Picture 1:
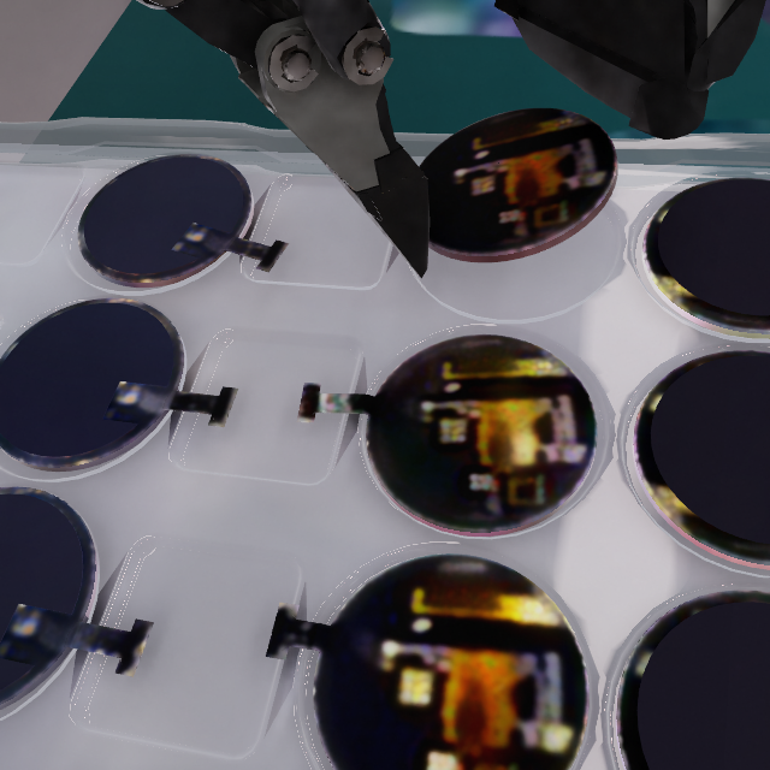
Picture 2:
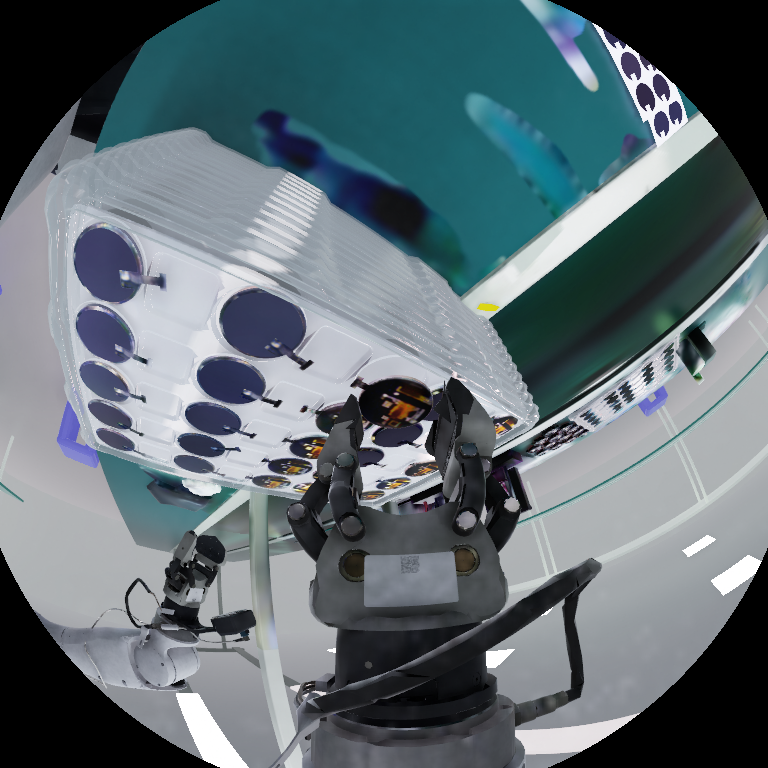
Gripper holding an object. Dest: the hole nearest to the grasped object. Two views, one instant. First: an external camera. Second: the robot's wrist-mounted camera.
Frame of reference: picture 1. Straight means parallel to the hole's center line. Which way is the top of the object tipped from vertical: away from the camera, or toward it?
away
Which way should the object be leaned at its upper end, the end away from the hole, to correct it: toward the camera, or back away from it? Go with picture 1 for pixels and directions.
Toward the camera
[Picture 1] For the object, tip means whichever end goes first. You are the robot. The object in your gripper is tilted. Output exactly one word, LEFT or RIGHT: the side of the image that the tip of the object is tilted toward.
RIGHT
